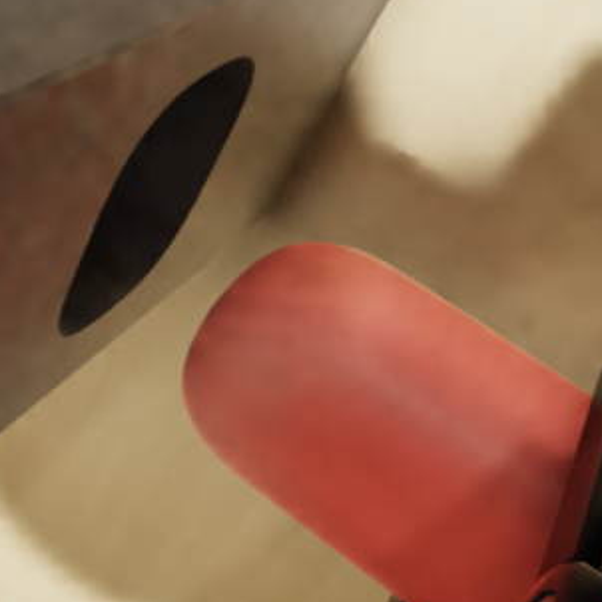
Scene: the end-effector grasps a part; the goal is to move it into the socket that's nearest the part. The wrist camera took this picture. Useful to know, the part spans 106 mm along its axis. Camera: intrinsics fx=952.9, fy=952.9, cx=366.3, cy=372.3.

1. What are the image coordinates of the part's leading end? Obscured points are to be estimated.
(214, 306)

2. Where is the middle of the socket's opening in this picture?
(154, 205)

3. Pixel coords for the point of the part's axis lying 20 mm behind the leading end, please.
(348, 401)

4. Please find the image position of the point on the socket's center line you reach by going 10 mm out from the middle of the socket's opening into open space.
(224, 261)

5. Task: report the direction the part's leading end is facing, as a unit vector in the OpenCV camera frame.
[-0.81, -0.58, -0.08]

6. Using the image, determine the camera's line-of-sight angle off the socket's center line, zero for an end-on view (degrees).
75

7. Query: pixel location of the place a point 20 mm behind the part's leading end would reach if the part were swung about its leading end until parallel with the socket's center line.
(343, 409)

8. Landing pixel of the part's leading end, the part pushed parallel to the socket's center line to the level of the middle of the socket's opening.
(144, 249)

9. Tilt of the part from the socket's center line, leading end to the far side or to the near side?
Near side

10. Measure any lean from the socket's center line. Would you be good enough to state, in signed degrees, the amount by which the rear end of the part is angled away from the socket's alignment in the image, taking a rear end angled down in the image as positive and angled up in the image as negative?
-3°

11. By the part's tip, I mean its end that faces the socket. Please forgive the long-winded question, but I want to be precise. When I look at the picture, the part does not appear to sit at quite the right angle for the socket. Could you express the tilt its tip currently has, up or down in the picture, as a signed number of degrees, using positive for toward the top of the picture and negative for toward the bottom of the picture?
-3°

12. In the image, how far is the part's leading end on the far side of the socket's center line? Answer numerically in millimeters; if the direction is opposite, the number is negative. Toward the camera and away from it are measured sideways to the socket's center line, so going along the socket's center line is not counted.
8.7

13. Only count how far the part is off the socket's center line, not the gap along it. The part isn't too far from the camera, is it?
Yes, it is.
